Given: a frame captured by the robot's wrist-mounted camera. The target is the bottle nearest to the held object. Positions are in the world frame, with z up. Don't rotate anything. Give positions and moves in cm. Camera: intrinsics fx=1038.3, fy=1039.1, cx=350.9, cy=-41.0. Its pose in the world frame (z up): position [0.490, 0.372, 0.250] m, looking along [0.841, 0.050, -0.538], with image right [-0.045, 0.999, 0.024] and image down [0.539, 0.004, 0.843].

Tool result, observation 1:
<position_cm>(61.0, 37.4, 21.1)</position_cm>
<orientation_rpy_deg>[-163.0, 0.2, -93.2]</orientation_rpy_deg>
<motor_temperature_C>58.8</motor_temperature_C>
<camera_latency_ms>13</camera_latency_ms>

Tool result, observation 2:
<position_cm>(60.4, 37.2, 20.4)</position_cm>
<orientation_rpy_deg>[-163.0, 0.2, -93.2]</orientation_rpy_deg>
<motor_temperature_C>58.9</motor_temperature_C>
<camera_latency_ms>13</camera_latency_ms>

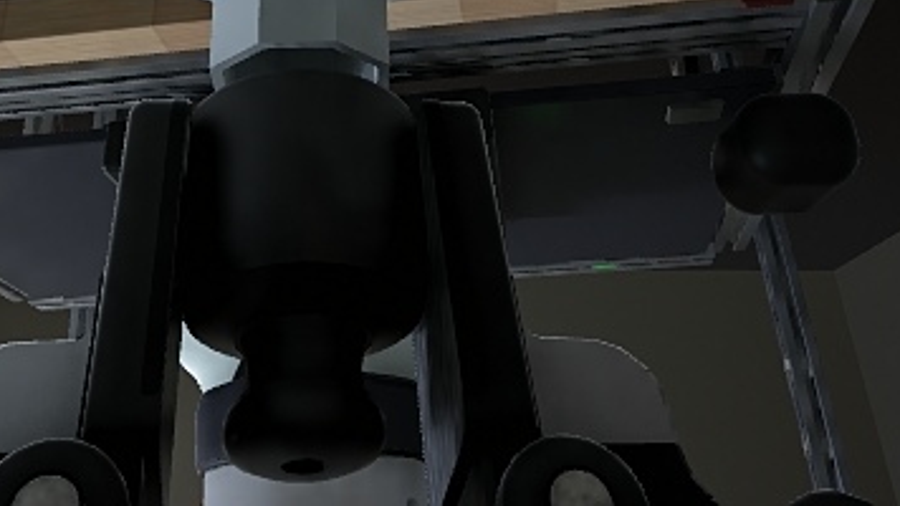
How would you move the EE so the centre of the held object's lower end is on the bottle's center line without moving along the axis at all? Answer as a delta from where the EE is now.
(-0.1, 0.0, 0.0)

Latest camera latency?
13 ms

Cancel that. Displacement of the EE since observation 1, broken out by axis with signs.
(-0.6, -0.2, -0.7)

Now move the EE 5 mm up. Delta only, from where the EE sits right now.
(0.0, 0.0, 0.5)
